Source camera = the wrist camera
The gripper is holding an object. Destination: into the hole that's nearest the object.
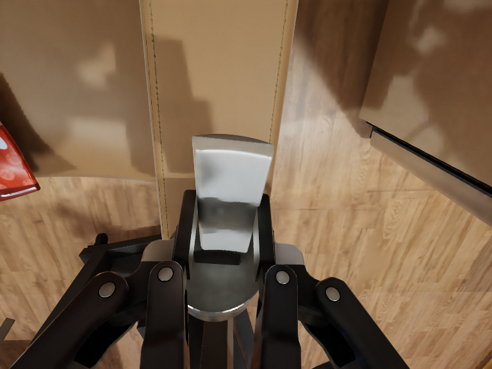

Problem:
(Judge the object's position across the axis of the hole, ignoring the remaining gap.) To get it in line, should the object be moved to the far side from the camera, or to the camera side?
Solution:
To the camera side, 3 mm.

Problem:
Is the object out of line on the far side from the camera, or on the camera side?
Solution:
On the far side from the camera, 3 mm.

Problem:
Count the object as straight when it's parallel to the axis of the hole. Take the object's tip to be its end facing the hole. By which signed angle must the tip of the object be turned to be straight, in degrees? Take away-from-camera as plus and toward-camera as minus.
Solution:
+4°

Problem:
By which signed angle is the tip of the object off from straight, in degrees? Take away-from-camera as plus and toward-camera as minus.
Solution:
-4°

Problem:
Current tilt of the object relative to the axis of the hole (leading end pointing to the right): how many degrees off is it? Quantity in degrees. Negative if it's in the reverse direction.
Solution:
0
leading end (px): [224, 246]
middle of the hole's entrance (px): [217, 255]
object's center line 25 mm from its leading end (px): [226, 227]
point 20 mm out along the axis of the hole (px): [217, 244]
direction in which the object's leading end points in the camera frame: [-0.10, 0.62, 0.78]
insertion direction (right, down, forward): [-0.10, 0.56, 0.82]
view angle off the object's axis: 25°
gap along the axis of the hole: 9 mm
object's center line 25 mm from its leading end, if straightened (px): [225, 230]
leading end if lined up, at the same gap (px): [217, 250]
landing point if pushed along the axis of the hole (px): [224, 250]
